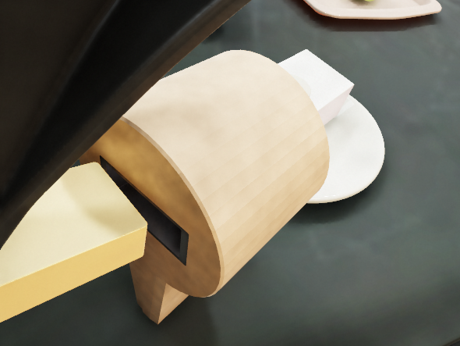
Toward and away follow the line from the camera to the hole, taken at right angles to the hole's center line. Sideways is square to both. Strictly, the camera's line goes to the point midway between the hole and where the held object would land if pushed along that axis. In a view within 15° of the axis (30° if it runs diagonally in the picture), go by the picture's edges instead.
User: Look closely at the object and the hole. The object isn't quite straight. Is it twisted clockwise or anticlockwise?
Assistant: anticlockwise

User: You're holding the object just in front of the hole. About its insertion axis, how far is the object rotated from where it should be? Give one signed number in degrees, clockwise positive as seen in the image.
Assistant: -5.3°

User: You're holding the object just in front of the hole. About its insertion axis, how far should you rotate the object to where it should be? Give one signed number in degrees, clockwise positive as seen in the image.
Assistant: +5.3°

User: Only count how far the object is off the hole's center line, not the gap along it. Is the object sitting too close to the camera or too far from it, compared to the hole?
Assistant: Too close

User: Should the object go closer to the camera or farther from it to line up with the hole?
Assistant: Farther

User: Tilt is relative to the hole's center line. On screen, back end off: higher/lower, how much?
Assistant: Higher, 13.7°

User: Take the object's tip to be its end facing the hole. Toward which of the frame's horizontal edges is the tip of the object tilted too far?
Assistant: Toward the bottom edge

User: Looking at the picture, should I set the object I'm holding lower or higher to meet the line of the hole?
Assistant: lower
